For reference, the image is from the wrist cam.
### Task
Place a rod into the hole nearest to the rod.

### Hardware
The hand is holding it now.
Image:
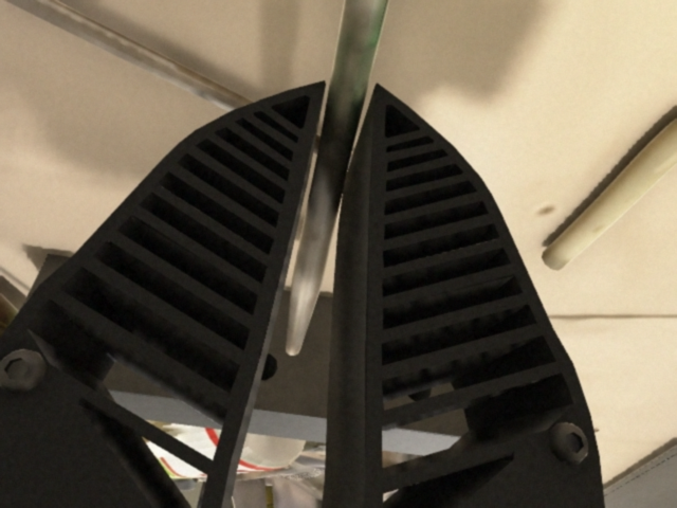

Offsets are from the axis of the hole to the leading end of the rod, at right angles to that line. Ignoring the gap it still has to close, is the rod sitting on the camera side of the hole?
Yes

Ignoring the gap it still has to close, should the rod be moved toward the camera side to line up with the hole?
No

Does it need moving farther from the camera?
Yes.

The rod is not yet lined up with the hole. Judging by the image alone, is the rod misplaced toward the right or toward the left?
Toward the right

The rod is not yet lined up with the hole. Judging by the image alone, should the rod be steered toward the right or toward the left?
Toward the left

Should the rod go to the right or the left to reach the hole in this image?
The left
